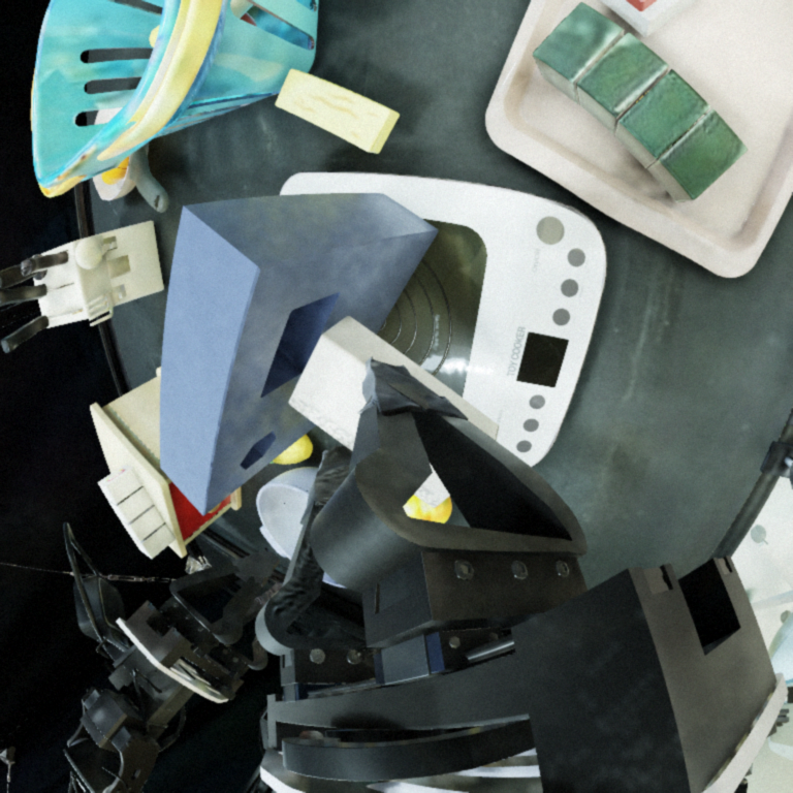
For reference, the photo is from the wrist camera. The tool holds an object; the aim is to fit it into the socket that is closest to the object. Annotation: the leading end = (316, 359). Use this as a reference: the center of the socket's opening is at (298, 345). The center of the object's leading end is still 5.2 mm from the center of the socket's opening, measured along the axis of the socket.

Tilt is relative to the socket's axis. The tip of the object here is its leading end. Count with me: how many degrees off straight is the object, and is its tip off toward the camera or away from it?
6.9 degrees, toward the camera.
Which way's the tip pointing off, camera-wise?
Toward the camera.
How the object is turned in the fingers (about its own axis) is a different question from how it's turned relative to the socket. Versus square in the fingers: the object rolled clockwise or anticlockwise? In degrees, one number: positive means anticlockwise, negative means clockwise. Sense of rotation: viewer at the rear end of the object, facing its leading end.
1.3
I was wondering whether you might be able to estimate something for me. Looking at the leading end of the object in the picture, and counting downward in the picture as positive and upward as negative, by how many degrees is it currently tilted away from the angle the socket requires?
+4.4°
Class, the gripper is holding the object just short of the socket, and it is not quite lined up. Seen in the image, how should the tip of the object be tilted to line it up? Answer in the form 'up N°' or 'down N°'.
up 4.4°
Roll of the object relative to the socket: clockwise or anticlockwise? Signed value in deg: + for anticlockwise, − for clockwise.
-2.2
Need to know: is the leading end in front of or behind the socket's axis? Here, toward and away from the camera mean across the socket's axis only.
behind
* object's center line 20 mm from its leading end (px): (358, 390)
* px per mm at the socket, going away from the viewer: 1.0
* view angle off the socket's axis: 68.3°
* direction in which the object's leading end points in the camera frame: [-0.81, -0.59, -0.02]
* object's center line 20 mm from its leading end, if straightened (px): (355, 393)
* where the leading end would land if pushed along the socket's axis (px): (306, 351)
